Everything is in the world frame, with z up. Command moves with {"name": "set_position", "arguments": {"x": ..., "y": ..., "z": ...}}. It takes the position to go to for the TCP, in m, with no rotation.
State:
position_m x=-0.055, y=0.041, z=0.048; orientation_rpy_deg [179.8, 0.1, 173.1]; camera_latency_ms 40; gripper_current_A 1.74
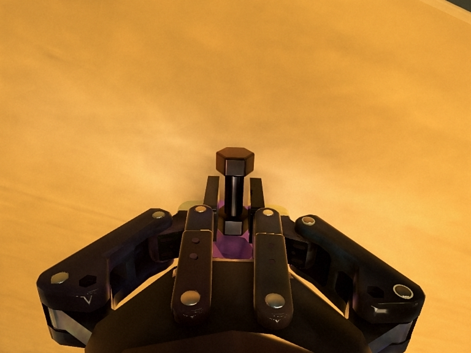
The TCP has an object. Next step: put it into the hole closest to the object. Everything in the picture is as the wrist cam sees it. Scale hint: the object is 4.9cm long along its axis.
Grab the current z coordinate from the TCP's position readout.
0.048
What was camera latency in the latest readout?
40 ms
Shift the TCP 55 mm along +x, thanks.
{"name": "set_position", "arguments": {"x": 0.000, "y": 0.041, "z": 0.048}}
